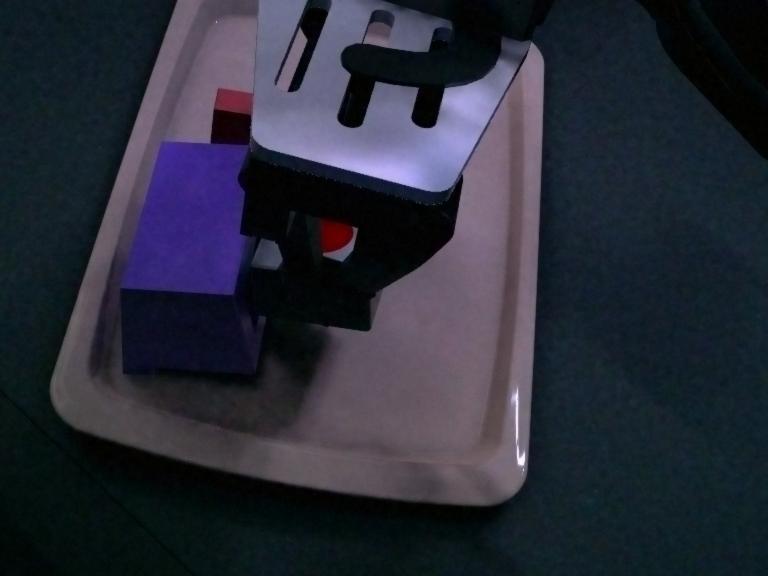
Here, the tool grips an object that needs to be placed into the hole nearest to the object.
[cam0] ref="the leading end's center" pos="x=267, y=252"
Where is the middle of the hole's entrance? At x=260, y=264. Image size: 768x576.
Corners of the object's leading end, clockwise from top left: x=279, y=190, x=284, y=240, x=254, y=316, x=248, y=265
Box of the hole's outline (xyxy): [244, 193, 274, 335]
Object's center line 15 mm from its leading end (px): x=314, y=257
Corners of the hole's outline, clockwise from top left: x=265, y=193, x=274, y=235, x=255, y=335, x=244, y=295
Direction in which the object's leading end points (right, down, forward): [-0.98, -0.12, 0.14]
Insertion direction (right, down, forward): [-0.99, -0.06, 0.10]
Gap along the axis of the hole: 1.3 mm
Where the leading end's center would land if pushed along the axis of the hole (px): x=263, y=251
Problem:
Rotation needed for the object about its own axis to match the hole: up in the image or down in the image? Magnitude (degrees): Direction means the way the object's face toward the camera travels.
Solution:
14.0 degrees down
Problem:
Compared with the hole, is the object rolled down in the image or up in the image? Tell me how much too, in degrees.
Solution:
14.0 degrees up
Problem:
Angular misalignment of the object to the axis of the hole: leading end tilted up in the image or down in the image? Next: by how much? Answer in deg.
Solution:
3.1 degrees up
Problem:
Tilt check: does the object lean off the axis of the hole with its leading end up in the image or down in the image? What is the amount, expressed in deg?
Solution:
3.1 degrees up
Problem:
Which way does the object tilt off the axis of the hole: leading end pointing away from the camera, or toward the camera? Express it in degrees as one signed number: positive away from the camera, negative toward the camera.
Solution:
2.4
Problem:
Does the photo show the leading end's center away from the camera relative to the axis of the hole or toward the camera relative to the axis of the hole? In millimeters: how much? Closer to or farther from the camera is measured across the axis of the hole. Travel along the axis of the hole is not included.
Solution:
3.3 mm away
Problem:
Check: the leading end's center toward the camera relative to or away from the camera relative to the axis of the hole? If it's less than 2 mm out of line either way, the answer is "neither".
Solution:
Away
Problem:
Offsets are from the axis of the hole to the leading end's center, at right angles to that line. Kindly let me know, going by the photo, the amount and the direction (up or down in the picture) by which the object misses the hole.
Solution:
Up, 3.8 mm
